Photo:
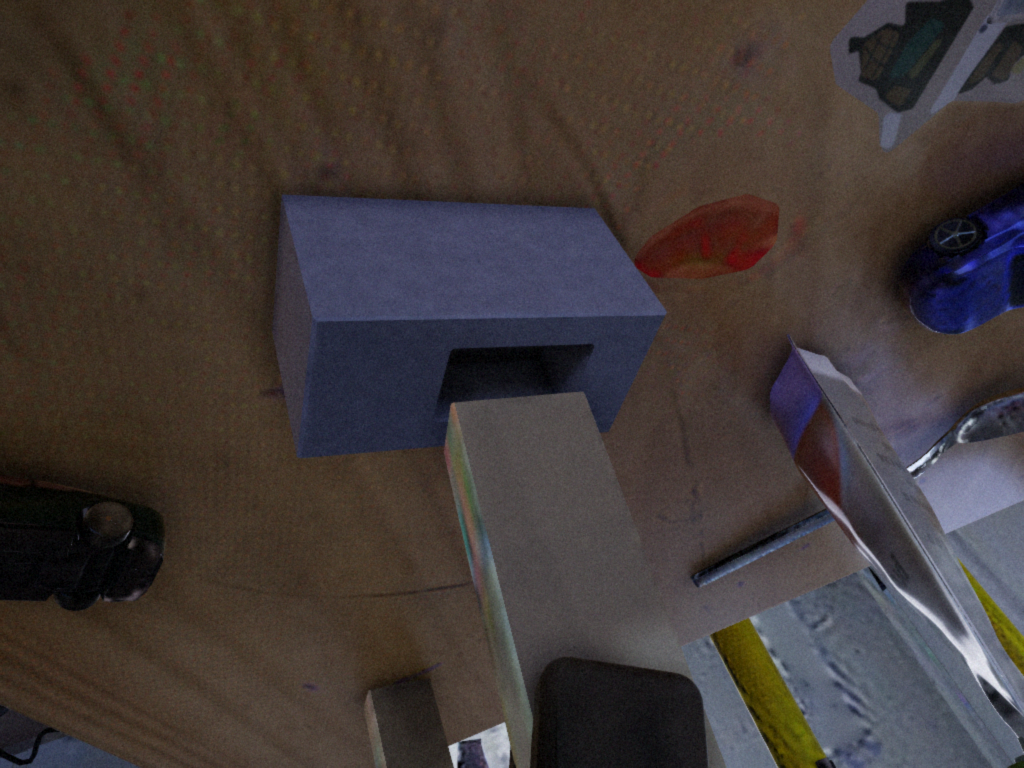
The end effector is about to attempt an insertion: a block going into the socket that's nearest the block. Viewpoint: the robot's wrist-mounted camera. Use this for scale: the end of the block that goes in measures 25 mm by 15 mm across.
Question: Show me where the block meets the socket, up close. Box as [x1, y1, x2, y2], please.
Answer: [210, 300, 650, 740]
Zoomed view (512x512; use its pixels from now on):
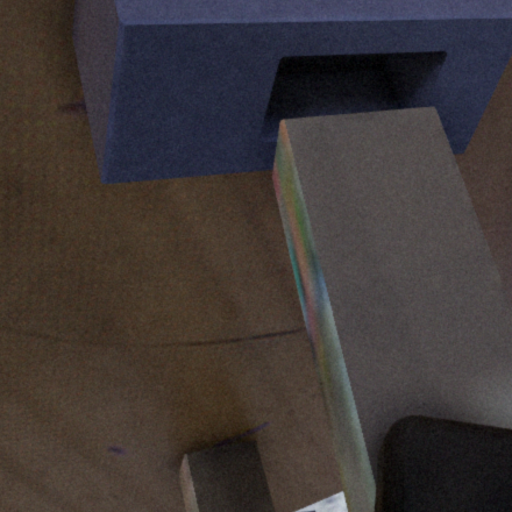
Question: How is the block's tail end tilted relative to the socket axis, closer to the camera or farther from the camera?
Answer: Farther
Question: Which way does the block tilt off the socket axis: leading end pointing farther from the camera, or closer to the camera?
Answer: Closer
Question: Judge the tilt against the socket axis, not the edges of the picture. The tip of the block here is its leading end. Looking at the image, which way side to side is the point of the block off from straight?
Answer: Right
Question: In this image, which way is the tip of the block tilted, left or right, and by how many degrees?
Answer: Right, 6 degrees
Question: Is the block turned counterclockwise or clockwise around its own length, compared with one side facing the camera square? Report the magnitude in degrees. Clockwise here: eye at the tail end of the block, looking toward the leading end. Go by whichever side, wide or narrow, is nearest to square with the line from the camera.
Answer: 18 degrees clockwise
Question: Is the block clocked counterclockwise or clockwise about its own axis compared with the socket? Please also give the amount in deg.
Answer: 7 degrees counterclockwise
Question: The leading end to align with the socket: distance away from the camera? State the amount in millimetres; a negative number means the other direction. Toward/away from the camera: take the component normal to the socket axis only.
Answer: -1.8
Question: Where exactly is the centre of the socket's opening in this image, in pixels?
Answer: (353, 97)
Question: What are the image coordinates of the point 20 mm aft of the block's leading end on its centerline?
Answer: (383, 249)
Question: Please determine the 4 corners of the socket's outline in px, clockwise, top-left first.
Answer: (280, 56), (449, 51), (414, 131), (257, 143)
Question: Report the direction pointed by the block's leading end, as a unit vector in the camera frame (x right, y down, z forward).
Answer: [-0.23, -0.76, 0.61]
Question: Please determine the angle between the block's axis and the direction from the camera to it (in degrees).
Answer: 55
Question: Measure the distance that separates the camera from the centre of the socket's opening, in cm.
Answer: 15.0 cm
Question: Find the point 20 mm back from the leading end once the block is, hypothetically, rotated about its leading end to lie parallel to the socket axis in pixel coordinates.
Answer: (396, 241)
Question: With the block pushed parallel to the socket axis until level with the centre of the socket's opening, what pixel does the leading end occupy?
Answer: (338, 111)
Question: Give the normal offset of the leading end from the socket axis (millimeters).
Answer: 3.5
